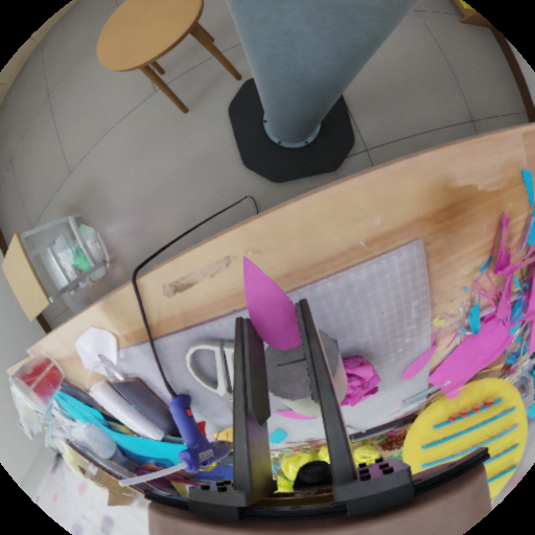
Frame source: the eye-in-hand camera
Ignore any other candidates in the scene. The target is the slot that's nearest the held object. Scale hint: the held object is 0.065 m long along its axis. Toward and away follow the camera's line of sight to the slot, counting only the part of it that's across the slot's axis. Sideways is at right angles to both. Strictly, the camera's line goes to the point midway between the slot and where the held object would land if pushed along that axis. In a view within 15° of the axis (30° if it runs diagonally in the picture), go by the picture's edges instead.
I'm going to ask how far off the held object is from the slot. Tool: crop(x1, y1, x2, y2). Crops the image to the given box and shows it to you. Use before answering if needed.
crop(200, 230, 390, 420)
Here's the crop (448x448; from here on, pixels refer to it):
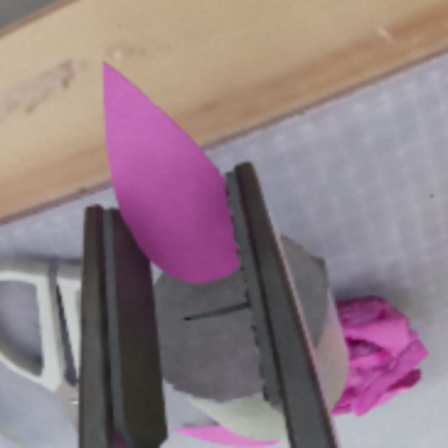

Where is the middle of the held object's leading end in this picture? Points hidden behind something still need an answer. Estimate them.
(214, 279)

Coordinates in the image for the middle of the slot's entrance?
(230, 309)

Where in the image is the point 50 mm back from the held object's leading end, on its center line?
(134, 122)

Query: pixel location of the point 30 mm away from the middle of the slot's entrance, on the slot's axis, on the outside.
(193, 256)

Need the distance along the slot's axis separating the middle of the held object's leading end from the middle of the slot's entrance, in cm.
1.37 cm

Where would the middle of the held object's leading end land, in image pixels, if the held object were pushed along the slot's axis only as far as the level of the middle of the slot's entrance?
(229, 301)

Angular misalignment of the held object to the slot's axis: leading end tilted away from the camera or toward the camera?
Toward

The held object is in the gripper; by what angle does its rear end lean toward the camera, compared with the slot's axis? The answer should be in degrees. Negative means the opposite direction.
-11

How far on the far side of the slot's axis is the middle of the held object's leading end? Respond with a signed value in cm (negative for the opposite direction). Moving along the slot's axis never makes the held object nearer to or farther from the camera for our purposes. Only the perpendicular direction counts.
0.24

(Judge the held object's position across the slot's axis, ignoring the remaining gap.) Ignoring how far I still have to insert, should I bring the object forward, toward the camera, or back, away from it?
I should bring it forward.
